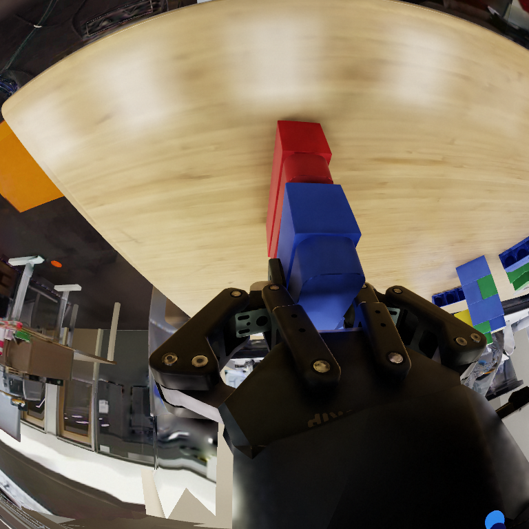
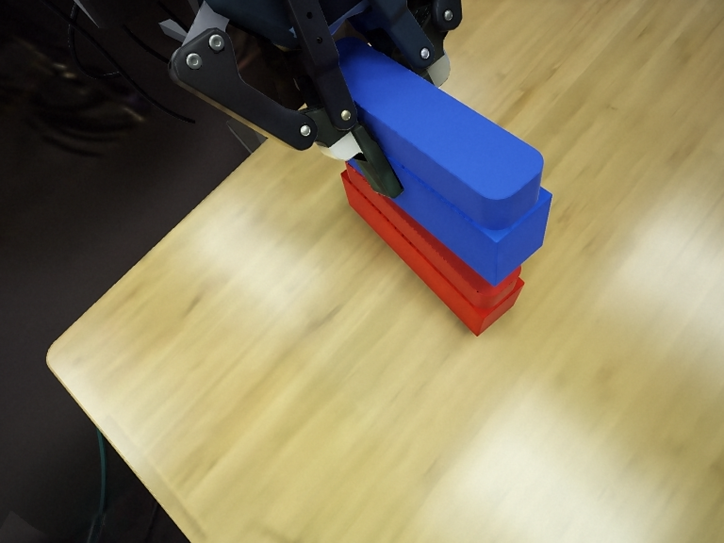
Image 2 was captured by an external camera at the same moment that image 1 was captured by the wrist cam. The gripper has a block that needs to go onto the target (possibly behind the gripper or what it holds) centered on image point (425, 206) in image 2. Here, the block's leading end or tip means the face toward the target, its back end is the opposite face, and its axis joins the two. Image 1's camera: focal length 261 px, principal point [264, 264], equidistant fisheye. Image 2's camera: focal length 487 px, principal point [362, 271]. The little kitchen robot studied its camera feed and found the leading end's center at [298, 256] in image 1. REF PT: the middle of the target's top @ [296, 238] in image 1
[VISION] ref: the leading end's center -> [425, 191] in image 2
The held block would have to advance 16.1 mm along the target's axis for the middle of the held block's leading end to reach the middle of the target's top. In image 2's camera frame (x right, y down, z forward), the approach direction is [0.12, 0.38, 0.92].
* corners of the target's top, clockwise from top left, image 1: [288, 174], [337, 177], [300, 274], [270, 275]
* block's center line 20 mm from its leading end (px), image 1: [302, 280]
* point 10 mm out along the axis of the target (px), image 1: [297, 249]
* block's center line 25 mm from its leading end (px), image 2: [419, 158]
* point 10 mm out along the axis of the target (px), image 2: [425, 197]
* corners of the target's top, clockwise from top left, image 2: [337, 154], [374, 126], [529, 267], [487, 303]
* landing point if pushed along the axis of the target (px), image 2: [425, 206]
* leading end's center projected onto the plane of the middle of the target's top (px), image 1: [295, 237]
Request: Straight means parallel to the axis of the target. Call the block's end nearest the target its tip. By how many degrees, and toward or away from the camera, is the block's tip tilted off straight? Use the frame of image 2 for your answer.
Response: 6 degrees, toward the camera.
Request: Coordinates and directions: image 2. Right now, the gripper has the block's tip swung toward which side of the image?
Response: Right
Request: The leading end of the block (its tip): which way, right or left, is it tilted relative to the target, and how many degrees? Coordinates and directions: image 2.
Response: Right, 5°
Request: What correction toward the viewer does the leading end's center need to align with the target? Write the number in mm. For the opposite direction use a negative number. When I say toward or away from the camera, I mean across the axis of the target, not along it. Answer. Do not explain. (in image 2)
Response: -0.1
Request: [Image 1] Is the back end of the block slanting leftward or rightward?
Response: It slants rightward.
